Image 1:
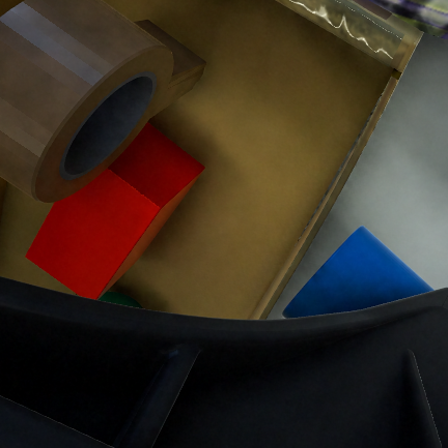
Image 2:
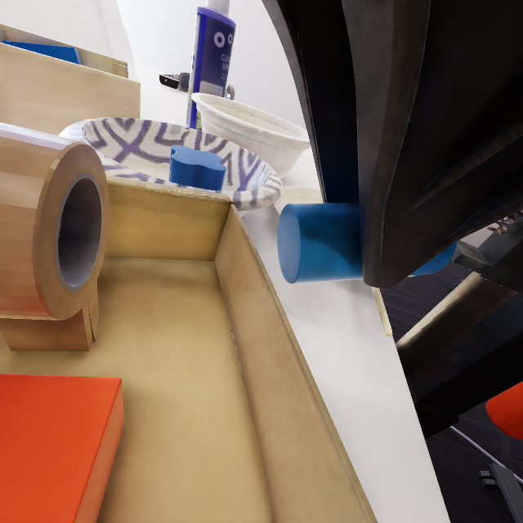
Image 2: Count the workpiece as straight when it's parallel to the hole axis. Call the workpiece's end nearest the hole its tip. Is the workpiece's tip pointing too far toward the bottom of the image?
Yes

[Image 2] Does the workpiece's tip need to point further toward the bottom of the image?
No

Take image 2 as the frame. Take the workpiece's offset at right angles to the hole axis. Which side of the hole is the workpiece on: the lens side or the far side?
the far side

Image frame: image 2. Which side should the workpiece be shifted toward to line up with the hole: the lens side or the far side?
the lens side

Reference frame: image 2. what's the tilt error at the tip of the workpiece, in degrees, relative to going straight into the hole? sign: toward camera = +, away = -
-7°

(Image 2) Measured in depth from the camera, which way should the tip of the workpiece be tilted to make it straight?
Toward the camera

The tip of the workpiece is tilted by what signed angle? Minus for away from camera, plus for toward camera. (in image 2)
-7°

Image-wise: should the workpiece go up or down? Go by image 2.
Down

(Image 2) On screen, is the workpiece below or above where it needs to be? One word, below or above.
above

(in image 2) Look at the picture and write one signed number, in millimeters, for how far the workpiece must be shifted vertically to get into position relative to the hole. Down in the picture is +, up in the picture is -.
+6.1 mm
